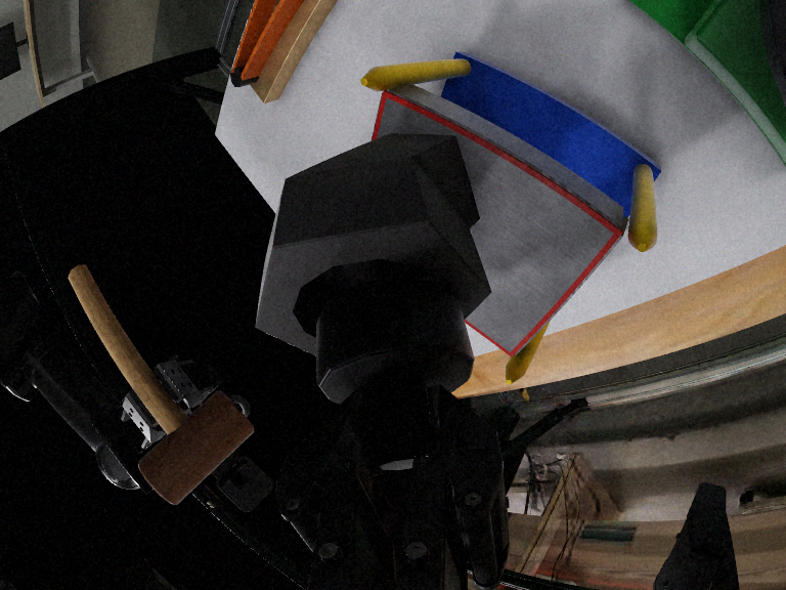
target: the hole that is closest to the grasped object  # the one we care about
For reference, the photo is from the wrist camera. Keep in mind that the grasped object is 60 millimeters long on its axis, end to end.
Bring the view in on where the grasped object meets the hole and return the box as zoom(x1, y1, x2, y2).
zoom(240, 180, 610, 550)
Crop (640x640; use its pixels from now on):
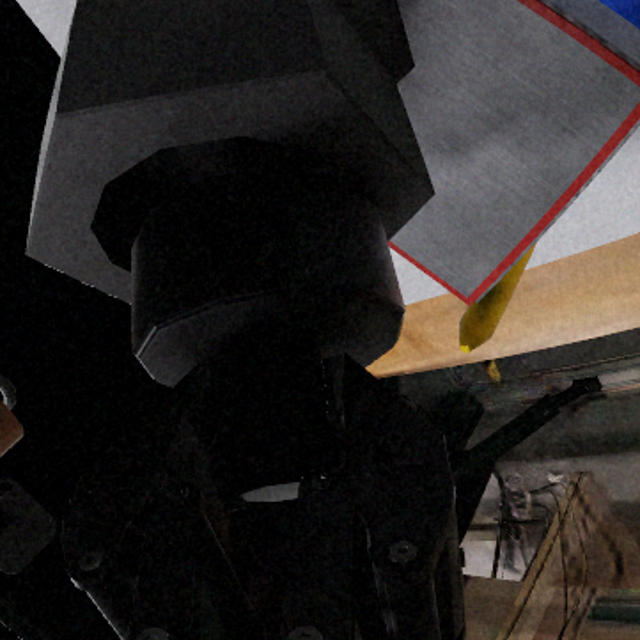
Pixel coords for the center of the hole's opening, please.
(225, 228)
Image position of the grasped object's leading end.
(257, 241)
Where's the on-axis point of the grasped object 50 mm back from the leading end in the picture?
(285, 444)
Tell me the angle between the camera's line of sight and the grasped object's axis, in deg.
57.0°
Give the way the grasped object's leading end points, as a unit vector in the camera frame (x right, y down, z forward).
[-0.12, -0.79, 0.60]
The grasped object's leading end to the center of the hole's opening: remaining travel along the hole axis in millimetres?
2 mm
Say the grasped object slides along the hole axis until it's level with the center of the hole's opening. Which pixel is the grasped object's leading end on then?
(256, 233)
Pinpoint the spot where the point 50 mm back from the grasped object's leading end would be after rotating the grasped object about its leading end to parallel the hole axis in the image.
(282, 445)
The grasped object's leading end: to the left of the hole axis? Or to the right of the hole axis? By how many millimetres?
Right, 7 mm
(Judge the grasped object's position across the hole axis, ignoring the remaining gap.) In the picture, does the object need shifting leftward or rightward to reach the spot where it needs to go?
It needs shifting leftward.
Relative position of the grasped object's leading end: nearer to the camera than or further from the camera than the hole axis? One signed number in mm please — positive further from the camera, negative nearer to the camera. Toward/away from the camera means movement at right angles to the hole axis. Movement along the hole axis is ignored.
4
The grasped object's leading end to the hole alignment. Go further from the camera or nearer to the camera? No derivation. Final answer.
Nearer
